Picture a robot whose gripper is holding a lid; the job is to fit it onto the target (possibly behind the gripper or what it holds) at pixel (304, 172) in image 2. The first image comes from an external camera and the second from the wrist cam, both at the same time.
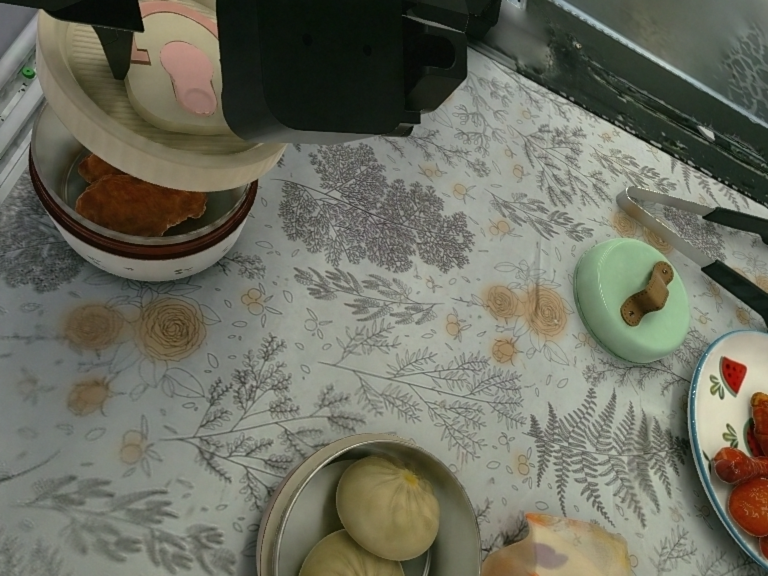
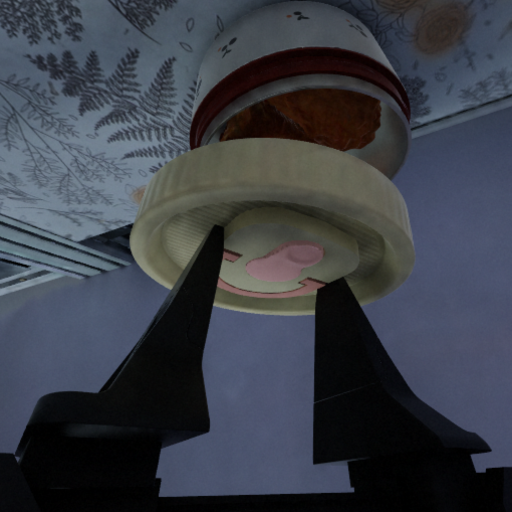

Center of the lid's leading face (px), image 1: (178, 87)
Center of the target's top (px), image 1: (151, 146)
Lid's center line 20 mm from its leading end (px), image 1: (187, 59)
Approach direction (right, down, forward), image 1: [-0.36, 0.32, 0.88]
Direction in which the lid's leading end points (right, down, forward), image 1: [-0.52, 0.36, 0.78]
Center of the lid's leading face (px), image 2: (274, 233)
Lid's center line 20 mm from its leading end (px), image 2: (271, 273)
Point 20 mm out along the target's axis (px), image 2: (310, 204)
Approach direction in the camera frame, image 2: [-0.11, -0.85, 0.52]
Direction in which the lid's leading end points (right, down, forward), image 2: [0.05, -0.80, 0.60]
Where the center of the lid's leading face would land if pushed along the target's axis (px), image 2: (268, 175)
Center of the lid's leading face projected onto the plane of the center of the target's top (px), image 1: (177, 127)
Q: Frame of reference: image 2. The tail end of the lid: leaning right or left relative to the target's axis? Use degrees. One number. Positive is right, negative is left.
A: -9
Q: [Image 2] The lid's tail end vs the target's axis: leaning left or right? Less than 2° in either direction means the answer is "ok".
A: Left
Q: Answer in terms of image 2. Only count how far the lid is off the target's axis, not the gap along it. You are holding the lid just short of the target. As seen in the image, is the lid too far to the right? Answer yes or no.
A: No
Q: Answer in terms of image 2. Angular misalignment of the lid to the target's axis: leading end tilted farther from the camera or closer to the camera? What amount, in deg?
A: Farther, 6°
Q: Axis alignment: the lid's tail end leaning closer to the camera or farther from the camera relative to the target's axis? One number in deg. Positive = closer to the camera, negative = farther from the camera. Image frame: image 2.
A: 6
